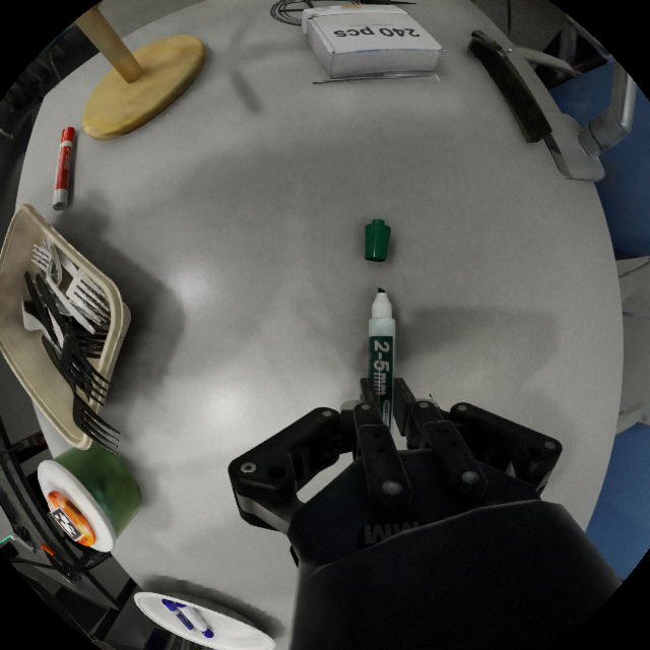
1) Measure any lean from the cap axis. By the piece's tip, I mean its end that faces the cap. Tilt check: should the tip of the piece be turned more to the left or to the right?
right

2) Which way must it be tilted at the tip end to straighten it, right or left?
right

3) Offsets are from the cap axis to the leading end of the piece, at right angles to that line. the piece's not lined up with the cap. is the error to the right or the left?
to the right

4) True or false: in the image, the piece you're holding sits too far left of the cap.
False

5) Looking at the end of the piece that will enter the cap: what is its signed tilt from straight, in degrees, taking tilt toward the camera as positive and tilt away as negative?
-10°
